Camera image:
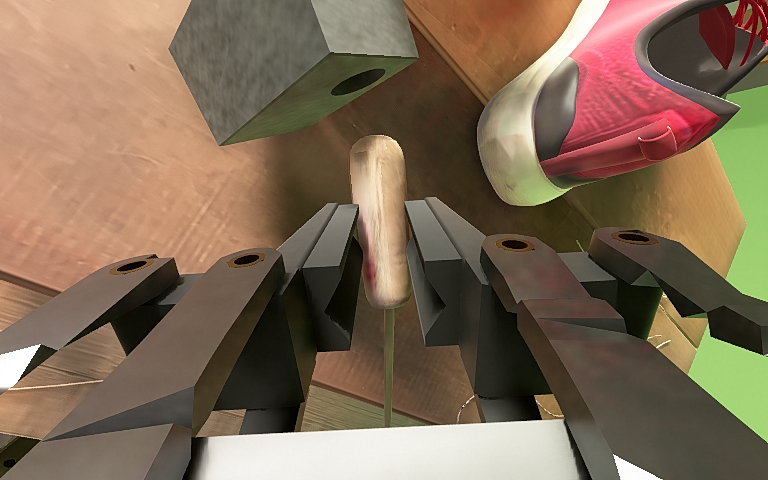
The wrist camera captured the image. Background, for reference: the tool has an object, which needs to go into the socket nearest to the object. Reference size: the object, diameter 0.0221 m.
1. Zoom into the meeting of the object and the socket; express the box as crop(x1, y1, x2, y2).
crop(180, 0, 630, 450)
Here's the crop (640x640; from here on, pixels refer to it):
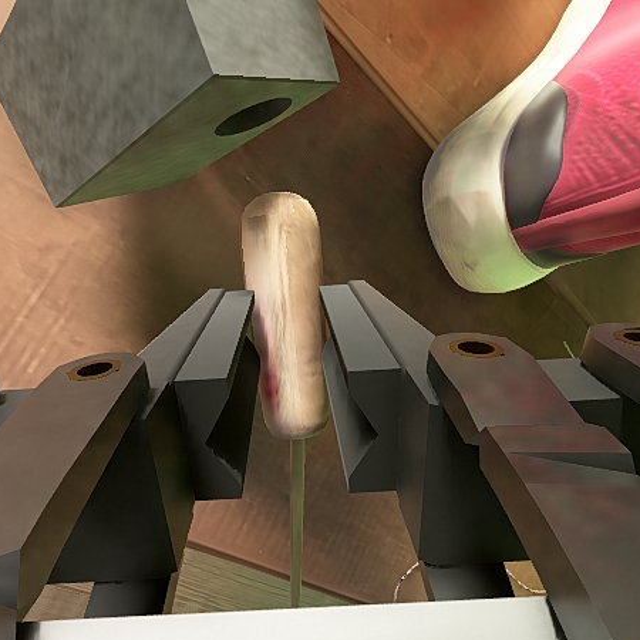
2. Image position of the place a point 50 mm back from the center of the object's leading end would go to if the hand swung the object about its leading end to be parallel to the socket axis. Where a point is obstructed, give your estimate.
(335, 358)
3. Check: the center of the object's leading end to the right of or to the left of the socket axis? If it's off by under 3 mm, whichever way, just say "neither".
neither
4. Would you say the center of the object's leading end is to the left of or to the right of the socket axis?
Left
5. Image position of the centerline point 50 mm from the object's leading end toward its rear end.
(292, 371)
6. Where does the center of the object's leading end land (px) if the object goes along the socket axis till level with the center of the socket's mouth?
(243, 105)
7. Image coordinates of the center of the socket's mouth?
(253, 117)
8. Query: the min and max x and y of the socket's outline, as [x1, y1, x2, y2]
[214, 97, 292, 136]
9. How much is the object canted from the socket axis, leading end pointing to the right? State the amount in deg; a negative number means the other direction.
15
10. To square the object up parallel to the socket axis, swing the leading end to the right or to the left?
Left
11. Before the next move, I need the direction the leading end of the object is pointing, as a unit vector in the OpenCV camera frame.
[-0.09, -0.97, -0.21]
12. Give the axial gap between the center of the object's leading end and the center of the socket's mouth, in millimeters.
22.6 mm
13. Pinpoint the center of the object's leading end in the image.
(275, 194)
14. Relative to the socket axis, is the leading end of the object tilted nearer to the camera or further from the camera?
Further
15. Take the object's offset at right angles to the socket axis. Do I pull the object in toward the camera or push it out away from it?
Push it out away from the camera, 15.3 mm.
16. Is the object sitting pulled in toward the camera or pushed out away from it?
Pulled in toward the camera, 15.3 mm.
